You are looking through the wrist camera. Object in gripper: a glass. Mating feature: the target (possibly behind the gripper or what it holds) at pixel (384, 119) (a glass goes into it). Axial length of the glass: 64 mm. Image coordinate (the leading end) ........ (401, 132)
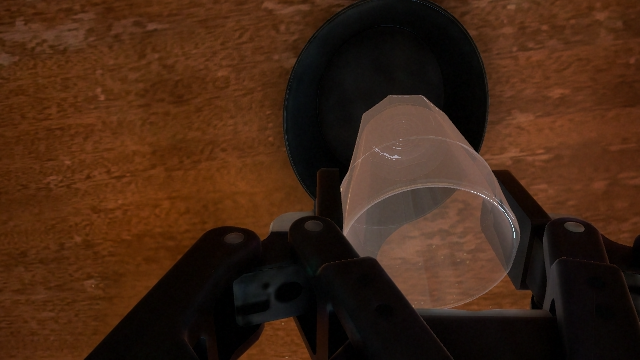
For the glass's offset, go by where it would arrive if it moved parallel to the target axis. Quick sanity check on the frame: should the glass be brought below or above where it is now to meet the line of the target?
Above
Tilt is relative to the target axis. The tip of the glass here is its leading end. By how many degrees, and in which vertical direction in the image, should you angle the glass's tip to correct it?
20° down
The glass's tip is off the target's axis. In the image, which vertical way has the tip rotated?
Up
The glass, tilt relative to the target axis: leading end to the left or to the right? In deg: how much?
4 degrees left
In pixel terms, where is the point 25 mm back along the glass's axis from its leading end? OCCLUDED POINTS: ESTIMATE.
(409, 171)
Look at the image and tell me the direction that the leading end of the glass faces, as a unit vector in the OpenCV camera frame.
[0.02, -0.60, 0.80]
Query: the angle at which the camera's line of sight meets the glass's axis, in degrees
33
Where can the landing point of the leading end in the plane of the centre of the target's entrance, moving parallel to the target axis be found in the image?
(399, 125)
